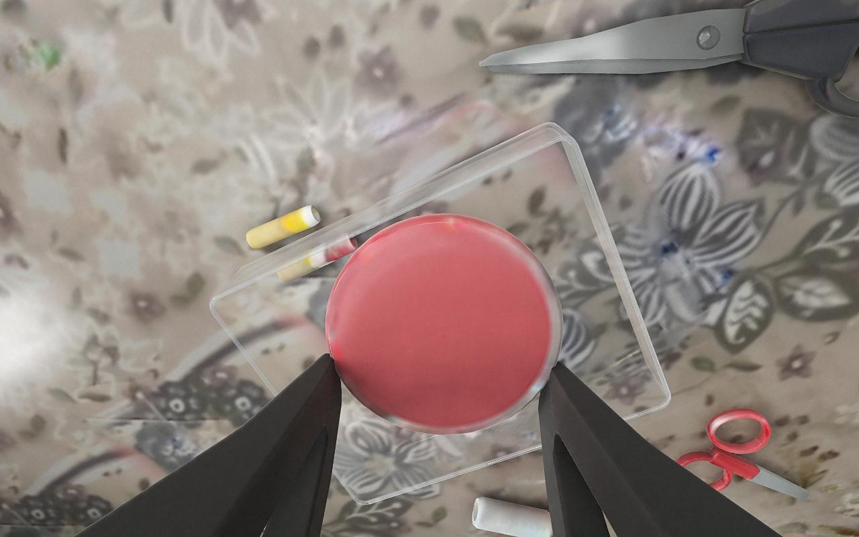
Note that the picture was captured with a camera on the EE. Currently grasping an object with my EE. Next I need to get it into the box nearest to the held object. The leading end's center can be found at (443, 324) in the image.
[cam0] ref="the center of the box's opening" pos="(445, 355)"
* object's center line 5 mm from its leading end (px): (443, 335)
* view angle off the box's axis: 35°
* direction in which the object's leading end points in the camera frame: [0.04, -0.30, 0.95]
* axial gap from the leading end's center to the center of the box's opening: 26.2 mm
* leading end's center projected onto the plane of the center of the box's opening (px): (445, 271)
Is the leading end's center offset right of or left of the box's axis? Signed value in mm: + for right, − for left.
-0.7
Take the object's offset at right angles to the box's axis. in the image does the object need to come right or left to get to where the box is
right
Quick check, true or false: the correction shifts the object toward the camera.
False
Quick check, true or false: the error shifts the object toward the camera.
True
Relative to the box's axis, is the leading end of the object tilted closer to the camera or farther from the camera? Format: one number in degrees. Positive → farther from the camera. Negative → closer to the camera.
7
